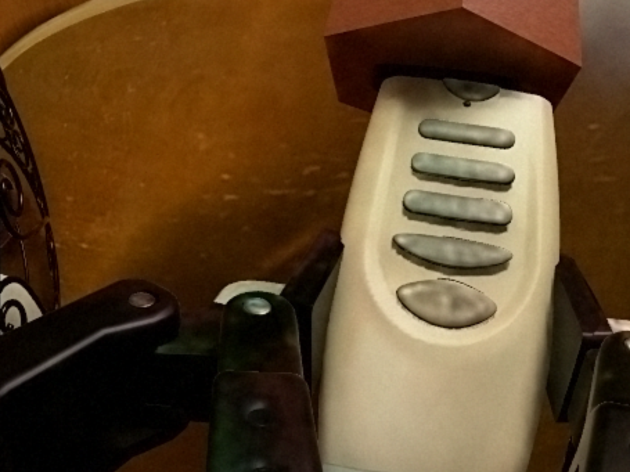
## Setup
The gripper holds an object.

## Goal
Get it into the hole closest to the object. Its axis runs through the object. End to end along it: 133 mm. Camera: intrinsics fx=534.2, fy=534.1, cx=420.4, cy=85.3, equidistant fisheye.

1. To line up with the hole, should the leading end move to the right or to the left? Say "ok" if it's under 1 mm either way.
Left
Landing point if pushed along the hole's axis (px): (467, 71)
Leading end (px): (465, 103)
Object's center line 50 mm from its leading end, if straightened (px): (448, 280)
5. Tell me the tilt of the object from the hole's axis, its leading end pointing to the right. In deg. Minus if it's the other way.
1
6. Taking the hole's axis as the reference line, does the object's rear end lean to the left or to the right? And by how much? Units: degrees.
Left, 1 degree
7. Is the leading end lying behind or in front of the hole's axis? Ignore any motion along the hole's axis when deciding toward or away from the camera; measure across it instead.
In front
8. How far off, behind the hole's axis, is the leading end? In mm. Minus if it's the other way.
-11
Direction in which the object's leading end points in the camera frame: [0.13, -0.74, 0.66]
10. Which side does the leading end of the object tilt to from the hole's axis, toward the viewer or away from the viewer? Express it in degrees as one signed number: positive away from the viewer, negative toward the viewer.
15
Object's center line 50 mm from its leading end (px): (447, 267)
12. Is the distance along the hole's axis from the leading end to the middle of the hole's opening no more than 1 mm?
No
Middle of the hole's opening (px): (447, 87)
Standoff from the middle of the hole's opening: 10 mm
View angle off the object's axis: 50 degrees
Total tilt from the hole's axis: 15 degrees
